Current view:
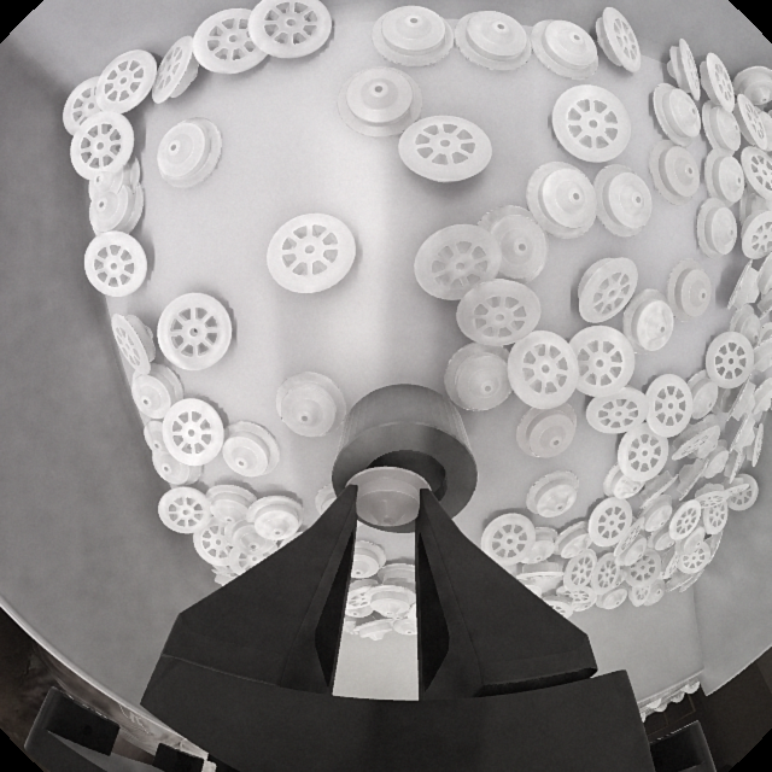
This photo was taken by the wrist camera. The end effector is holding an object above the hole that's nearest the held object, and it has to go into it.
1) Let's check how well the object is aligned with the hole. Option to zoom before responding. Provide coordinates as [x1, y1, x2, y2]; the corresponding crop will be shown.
[270, 380, 450, 560]
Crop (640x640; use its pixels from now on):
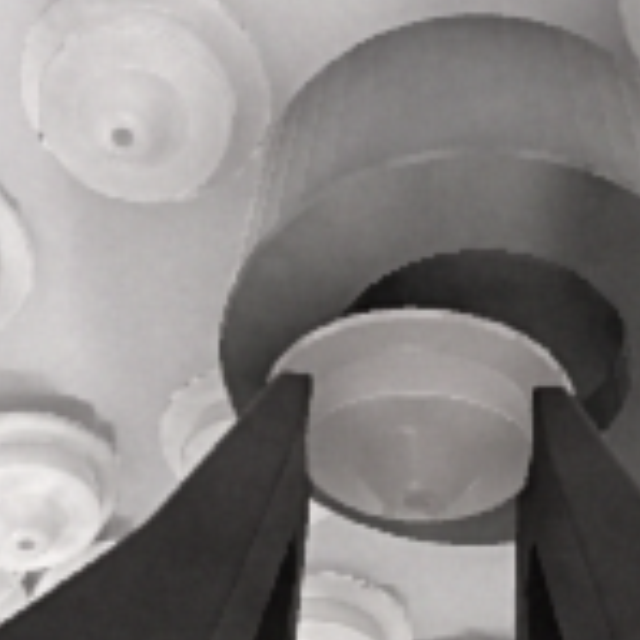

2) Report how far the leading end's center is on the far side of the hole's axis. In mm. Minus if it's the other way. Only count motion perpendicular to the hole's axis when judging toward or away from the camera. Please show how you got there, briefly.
Leading end at [420, 398], hole at [479, 375]
Gap along the axis ≈ 3.8 mm
Pushed straight in, it lands at [421, 372]
Its miss has a component of 3.6 px closer to the camera
Scale that way ≈ 7.9 px/mm
Offset = 3.6 / 7.9 = 0.5 mm
Answer: -0.5

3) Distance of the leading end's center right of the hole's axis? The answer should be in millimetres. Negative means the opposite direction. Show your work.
Leading end at [420, 398], hole at [479, 375]
Gap along the axis ≈ 3.8 mm
Pushed straight in, it lands at [421, 372]
Its miss has a component of 58.6 px left
Scale that way ≈ 10.5 px/mm
Offset = 58.6 / 10.5 = 5.6 mm
Answer: -5.6

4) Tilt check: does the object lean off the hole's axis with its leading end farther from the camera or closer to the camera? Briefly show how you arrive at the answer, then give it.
Leading end at [420, 398]
10 mm back along its center line: [416, 488]
If it were straight, that would be at [418, 473]
The difference has a component of 16.8 px farther from the camera
At about 7.92 px/mm, that's 16.8 / 7.92 = 2.1 mm
Its tail end leans asin(2.1 / 10) = 12° that way, so its leading end points closer to the camera
Answer: Closer

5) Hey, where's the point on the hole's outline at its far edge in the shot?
[477, 483]

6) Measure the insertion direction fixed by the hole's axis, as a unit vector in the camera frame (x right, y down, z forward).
[0.02, -0.41, 0.91]
